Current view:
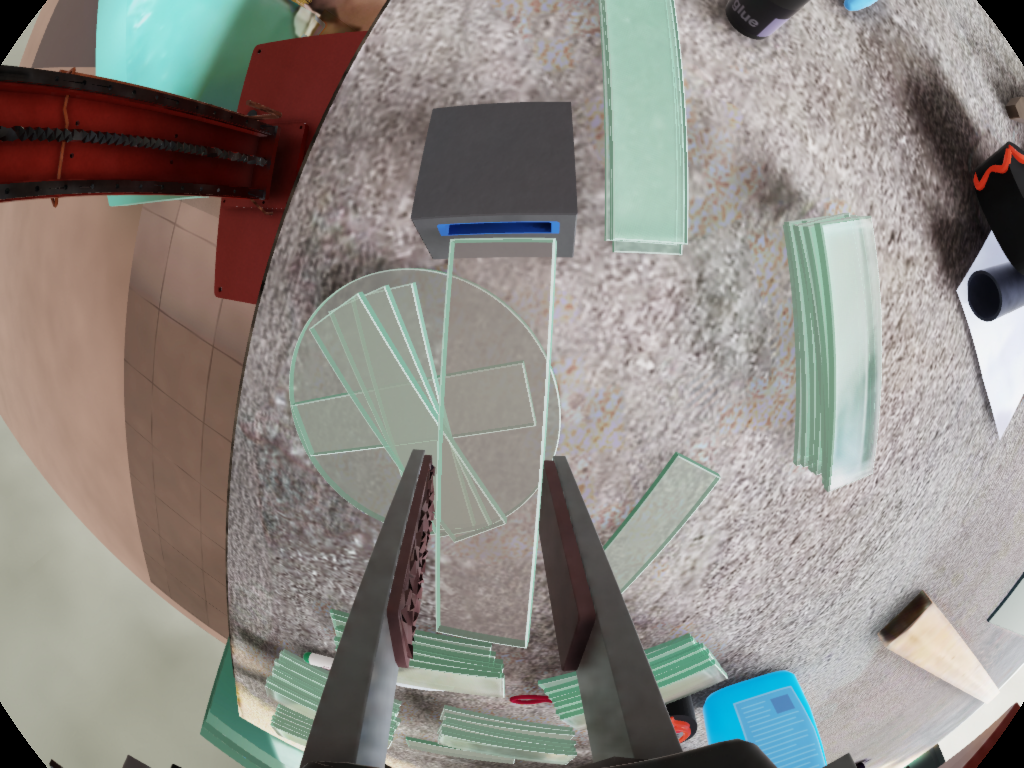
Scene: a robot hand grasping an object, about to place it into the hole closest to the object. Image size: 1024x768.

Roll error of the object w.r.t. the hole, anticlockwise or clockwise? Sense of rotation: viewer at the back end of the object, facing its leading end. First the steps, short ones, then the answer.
Across its leading end, its midline runs from [452, 240] to [556, 240]
Matched to the hole, that would run from [450, 239] to [556, 241]
So it's rolled about 5° anticlockwise
So: Anticlockwise
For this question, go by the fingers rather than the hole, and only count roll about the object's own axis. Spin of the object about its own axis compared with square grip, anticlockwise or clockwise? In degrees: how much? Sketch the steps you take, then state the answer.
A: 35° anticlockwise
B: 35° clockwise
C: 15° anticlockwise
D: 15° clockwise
Across its leading end, its midline runs from [452, 240] to [556, 240]
Square in the fingers, that would run from [449, 236] to [555, 244]
So it's rolled about 15° anticlockwise
So: C
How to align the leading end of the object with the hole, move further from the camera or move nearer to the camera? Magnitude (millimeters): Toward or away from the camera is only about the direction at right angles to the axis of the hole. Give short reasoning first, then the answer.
Leading end at [502, 239], hole at [498, 227]
Gap along the axis ≈ 5.1 mm
Pushed straight in, it lands at [503, 224]
Its miss has a component of 3.6 px nearer to the camera
Scale that way ≈ 1.87 px/mm
Offset = 3.6 / 1.87 = 1.9 mm
So: Further, 1.9 mm
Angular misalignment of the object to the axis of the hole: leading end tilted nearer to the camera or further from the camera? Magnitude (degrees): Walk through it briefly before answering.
If it were straight, the object would be seen about 59° from end-on
It's seen about 73° from end-on
Its back end leans 73 - 59 = 14° further from the camera, so its leading end points nearer to the camera
So: Nearer, 14°
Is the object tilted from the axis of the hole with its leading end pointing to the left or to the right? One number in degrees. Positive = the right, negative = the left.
1
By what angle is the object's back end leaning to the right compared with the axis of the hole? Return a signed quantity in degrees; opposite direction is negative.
-1
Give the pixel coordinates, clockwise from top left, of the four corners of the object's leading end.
[449, 238], [555, 237], [556, 242], [454, 243]
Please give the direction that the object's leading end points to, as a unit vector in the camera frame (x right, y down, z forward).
[0.06, -1.00, -0.04]
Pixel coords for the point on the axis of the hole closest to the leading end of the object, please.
[497, 242]
